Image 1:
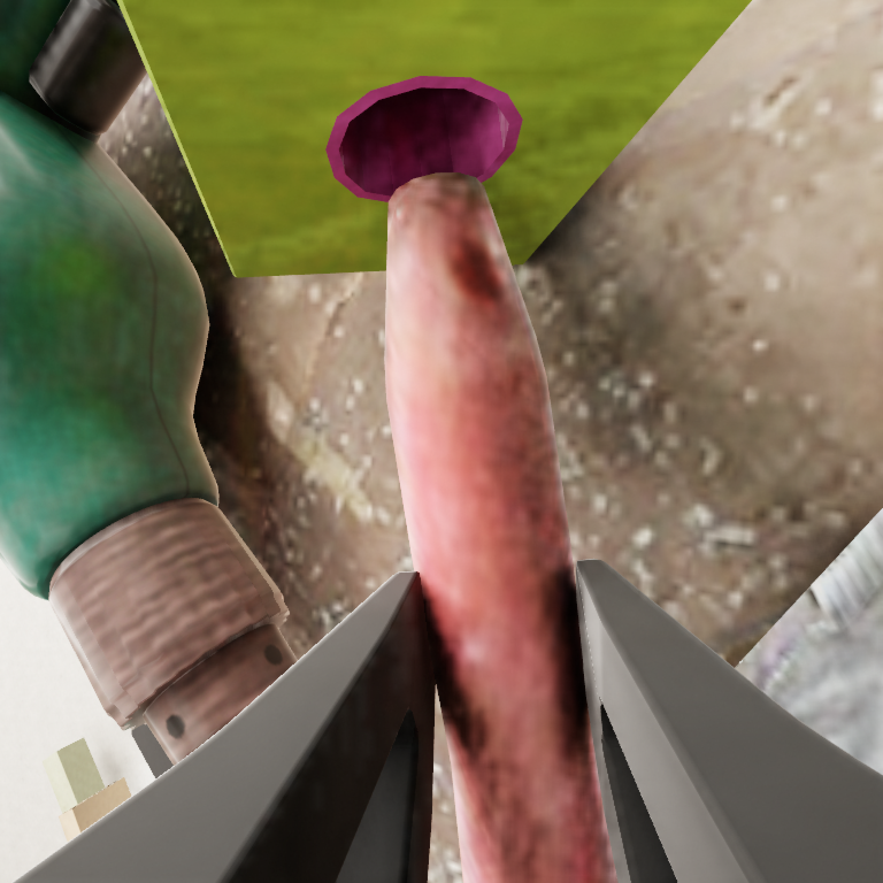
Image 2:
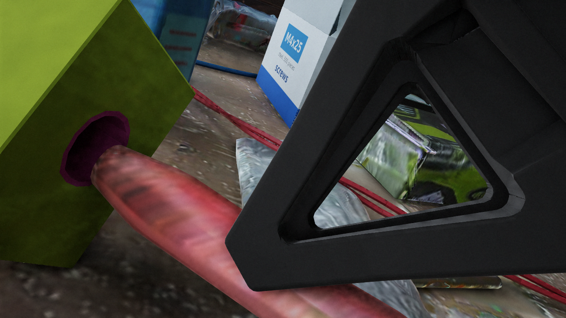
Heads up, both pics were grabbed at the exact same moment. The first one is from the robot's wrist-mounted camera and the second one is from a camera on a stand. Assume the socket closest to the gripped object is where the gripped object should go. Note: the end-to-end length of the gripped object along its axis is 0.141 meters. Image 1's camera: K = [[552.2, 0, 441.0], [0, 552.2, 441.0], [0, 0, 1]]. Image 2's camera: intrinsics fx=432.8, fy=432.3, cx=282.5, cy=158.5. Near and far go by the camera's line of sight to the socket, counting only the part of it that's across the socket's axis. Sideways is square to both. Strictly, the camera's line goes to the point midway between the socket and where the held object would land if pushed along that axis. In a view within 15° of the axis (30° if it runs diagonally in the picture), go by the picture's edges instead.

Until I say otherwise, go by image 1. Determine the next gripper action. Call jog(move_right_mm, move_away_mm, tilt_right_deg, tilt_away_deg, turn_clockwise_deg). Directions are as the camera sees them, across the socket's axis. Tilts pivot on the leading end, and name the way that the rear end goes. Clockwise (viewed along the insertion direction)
jog(-0.7, -2.3, -1, -1, 0)
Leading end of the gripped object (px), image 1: x=435, y=201
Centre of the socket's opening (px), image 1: x=423, y=151
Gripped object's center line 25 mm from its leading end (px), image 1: x=463, y=395
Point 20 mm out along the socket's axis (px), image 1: x=444, y=308
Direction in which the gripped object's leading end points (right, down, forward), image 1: [-0.14, -0.99, 0.04]
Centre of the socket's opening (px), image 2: x=97, y=149
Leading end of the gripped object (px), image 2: x=108, y=165
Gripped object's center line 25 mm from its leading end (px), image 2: x=174, y=209
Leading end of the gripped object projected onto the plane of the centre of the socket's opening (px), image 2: x=95, y=156
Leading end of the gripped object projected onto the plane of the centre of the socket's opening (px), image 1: x=430, y=161
